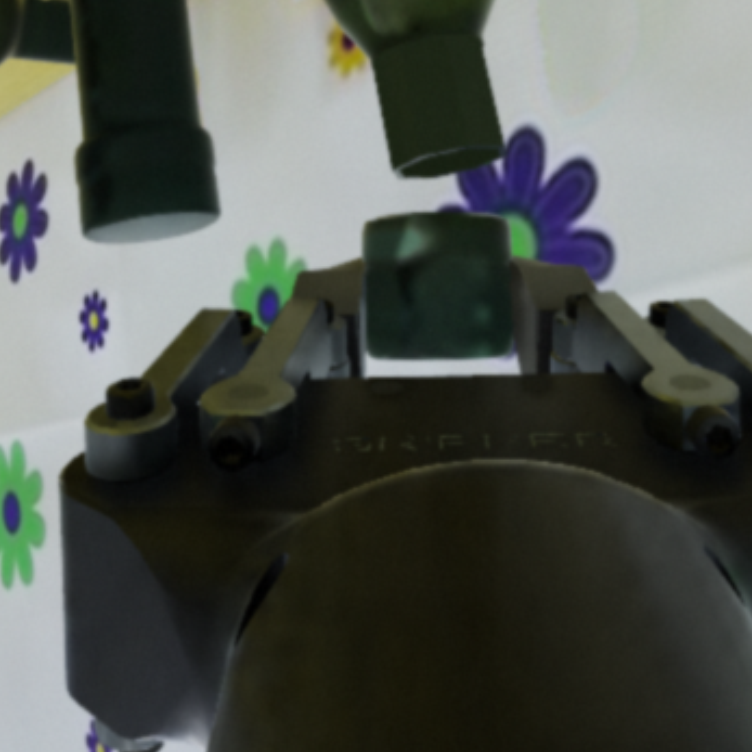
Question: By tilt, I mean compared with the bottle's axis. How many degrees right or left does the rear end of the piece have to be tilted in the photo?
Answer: 10° right.

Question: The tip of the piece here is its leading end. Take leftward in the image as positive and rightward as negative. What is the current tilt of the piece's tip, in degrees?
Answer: -10°

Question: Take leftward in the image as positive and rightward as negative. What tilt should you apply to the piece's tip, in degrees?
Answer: 10°

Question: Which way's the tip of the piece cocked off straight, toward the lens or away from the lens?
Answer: Toward

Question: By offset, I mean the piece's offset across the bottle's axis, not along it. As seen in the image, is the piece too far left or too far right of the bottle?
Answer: Too far left
